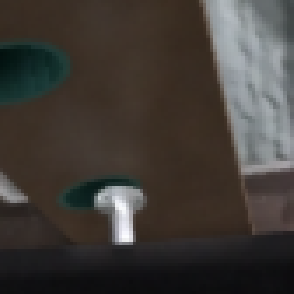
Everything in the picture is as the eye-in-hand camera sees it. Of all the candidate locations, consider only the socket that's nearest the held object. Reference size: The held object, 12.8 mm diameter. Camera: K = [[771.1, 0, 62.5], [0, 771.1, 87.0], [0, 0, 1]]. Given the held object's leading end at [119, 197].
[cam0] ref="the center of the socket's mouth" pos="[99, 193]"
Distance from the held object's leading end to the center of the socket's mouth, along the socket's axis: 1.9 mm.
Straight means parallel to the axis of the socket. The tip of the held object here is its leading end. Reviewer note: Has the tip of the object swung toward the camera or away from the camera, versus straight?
The tip has swung 8° away from the camera.

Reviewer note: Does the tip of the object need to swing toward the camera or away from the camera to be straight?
The tip needs to swing 8° toward the camera.

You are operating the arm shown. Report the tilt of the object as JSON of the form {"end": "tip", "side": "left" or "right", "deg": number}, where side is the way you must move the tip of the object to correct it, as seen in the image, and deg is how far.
{"end": "tip", "side": "left", "deg": 8}
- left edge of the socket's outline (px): [64, 200]
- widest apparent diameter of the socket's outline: 71 px
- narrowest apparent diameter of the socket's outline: 25 px
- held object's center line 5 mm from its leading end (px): [121, 219]
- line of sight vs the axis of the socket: 70 deg
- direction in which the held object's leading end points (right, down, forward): [-0.02, -0.81, 0.58]
